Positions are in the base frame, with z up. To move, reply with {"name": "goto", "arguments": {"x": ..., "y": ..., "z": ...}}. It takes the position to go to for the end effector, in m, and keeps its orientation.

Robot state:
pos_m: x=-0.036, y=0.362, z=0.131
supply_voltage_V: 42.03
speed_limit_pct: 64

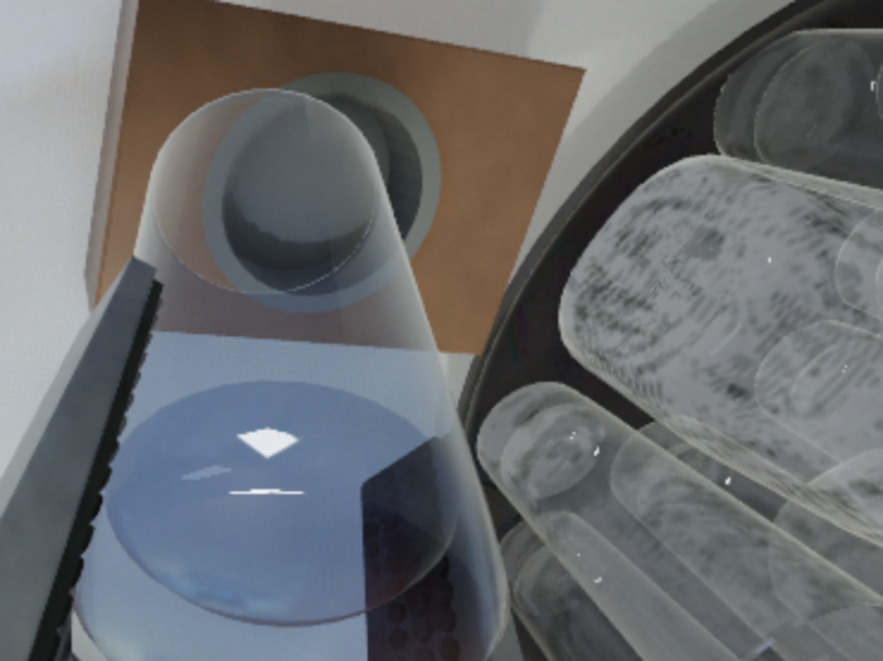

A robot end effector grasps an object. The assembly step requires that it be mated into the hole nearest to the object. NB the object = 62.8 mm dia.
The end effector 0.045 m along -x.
{"name": "goto", "arguments": {"x": -0.081, "y": 0.362, "z": 0.131}}
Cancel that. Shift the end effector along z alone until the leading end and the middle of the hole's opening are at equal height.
{"name": "goto", "arguments": {"x": -0.036, "y": 0.362, "z": 0.116}}
